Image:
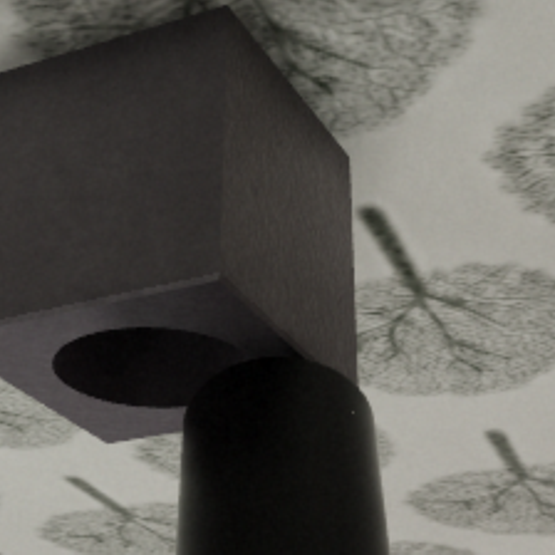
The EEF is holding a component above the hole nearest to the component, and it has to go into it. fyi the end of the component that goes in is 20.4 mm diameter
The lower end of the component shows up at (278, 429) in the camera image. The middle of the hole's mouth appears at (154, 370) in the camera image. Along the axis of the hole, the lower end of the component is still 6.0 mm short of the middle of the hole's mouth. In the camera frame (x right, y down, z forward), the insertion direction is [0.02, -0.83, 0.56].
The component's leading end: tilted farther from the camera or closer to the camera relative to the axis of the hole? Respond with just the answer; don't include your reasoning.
farther
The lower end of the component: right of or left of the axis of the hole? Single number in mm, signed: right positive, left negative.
+13
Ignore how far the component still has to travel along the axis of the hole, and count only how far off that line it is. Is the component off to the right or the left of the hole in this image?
The right
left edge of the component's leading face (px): (182, 426)
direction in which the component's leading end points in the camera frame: [0.01, -0.51, 0.86]
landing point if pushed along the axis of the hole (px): (278, 375)
